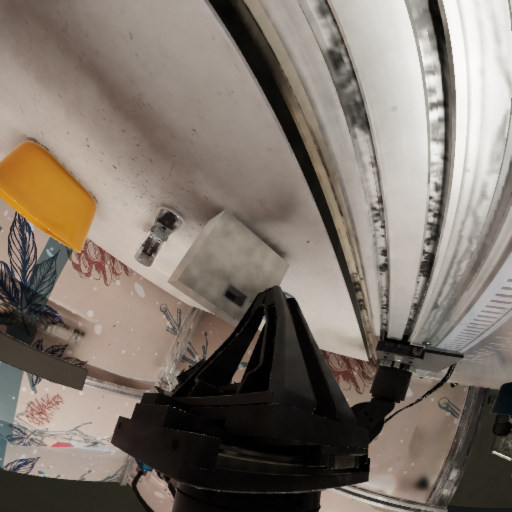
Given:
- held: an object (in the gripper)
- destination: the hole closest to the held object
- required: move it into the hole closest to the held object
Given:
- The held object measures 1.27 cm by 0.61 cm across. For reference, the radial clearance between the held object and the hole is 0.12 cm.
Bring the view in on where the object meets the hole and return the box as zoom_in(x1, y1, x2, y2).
zoom_in(210, 240, 320, 350)
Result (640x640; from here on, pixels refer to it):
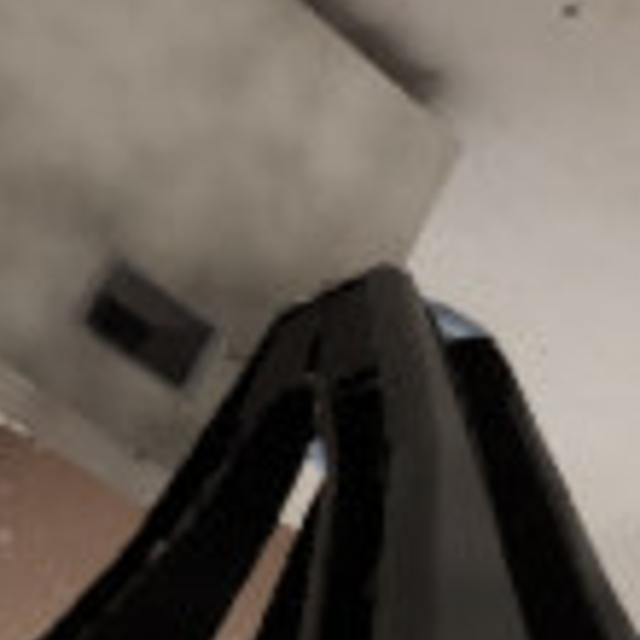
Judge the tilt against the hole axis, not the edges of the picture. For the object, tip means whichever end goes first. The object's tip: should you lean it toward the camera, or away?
away
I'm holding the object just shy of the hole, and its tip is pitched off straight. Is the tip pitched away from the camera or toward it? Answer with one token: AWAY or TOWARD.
TOWARD
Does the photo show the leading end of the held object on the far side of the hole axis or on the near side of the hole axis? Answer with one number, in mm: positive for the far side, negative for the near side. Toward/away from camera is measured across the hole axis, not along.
8
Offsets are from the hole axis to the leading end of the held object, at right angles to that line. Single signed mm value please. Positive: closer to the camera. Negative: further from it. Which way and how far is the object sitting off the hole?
-8
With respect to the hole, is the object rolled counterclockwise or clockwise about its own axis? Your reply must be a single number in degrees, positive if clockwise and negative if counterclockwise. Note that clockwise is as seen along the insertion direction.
-6
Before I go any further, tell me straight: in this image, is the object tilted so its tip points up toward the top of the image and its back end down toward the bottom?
No
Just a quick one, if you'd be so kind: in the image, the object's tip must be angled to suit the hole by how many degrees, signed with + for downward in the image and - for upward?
-6°
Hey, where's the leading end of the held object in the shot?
[273, 359]
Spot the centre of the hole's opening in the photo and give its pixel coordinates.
[150, 325]
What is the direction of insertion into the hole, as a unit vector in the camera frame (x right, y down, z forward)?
[-0.53, 0.12, 0.84]
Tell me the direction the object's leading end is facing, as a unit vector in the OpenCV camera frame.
[-0.64, 0.20, 0.74]
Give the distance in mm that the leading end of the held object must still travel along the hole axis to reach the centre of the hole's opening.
14 mm
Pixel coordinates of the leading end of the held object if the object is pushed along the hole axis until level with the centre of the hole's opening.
[207, 355]
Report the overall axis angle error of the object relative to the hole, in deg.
10 degrees
